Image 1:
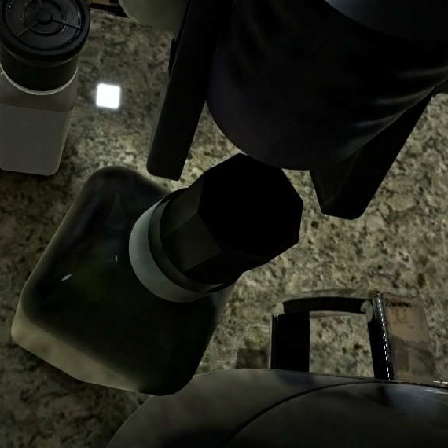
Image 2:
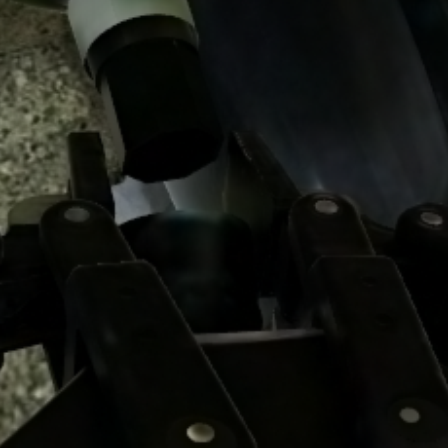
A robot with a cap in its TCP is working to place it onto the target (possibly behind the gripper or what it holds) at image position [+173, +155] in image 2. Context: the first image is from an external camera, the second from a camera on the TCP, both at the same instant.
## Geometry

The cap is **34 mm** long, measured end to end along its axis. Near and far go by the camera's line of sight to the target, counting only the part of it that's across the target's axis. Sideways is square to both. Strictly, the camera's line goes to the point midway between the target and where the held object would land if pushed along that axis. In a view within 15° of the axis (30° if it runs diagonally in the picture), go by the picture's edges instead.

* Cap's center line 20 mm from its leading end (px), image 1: (346,12)
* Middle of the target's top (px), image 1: (252,206)

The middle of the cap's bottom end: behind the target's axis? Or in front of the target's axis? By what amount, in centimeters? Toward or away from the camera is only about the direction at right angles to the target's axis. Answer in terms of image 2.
In front, 1.3 cm

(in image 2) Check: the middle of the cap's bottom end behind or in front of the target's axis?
In front
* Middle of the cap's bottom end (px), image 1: (290,88)
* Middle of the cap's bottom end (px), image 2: (176,242)
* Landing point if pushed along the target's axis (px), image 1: (226,150)
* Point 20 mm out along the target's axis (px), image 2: (194,230)
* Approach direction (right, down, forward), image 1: [-0.19, 0.26, 0.95]
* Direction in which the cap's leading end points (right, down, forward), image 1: [-0.03, 0.27, 0.96]

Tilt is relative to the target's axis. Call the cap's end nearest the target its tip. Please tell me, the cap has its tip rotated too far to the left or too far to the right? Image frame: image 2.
Too far to the right.

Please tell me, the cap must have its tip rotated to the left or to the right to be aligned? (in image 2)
To the left.
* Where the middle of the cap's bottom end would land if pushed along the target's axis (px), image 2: (146,132)
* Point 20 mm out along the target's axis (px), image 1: (302,175)
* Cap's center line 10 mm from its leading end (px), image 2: (179,288)

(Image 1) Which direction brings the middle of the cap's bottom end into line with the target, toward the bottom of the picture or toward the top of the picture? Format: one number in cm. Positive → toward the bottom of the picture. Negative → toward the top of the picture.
1.4

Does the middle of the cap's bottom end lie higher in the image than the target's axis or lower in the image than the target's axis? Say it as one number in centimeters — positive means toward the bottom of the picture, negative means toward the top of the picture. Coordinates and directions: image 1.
-1.4
